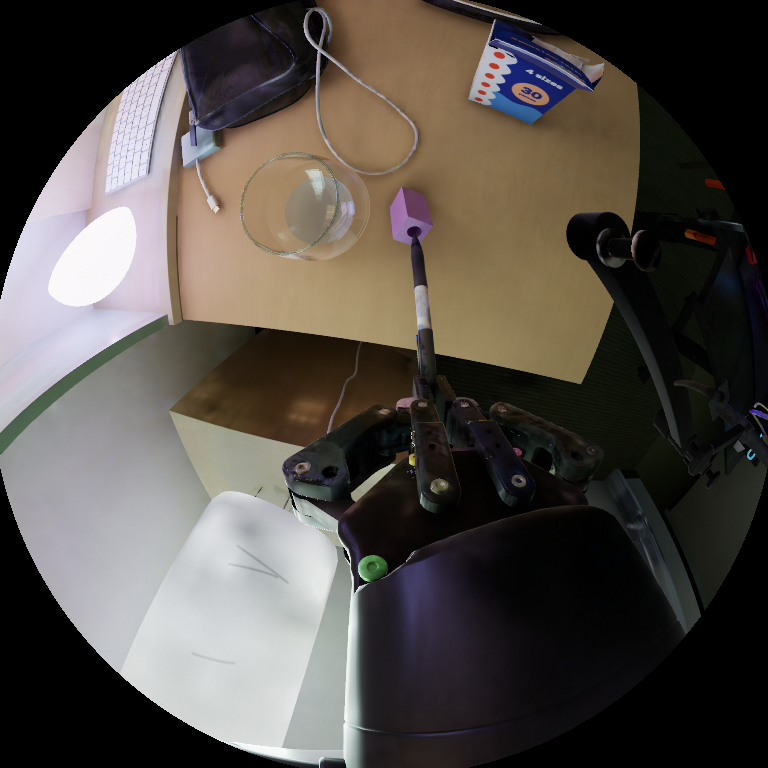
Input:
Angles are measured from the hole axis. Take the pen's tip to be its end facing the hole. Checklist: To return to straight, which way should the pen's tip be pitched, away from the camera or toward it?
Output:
The tip should be pitched 11° away from the camera.

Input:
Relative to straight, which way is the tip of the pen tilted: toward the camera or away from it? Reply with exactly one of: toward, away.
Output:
toward

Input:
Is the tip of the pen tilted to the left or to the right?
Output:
The tip is tilted to the right.

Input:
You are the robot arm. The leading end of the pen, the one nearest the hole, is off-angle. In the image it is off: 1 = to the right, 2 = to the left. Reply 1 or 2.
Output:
1
